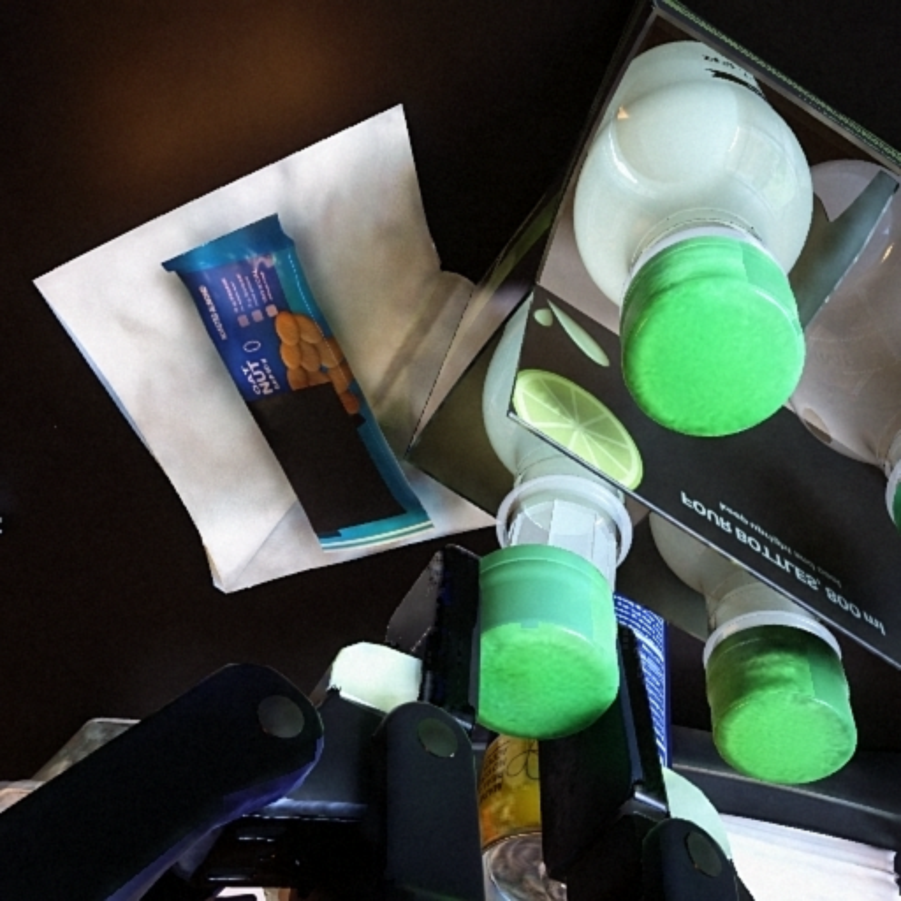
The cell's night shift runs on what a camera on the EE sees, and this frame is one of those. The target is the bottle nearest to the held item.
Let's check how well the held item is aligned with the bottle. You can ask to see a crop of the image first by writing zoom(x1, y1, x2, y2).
zoom(430, 440, 720, 730)
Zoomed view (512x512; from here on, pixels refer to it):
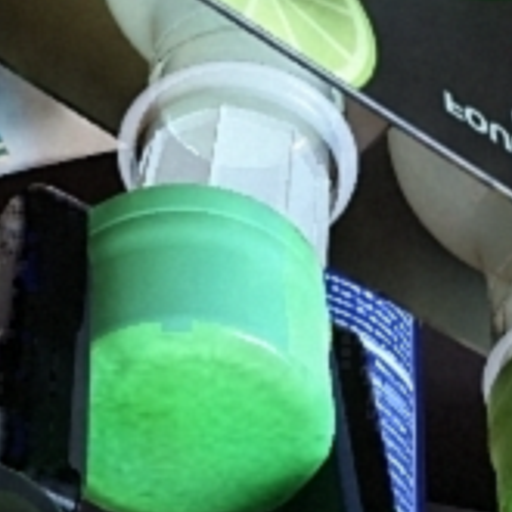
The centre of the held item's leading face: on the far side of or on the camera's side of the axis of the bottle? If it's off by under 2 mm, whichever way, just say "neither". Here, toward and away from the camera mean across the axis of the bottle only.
camera's side
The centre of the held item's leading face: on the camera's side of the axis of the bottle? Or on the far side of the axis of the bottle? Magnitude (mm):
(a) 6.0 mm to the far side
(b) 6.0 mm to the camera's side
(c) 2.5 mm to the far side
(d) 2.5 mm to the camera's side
b
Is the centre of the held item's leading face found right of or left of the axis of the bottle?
left
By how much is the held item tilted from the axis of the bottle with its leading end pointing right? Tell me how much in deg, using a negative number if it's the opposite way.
-7
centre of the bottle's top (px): [220, 267]
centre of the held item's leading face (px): [183, 292]
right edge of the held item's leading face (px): [322, 305]
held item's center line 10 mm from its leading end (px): [183, 370]
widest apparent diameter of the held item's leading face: 279 px
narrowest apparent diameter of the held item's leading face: 208 px
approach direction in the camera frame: [0.19, -0.52, 0.83]
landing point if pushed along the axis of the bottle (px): [195, 217]
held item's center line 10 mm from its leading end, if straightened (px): [170, 369]
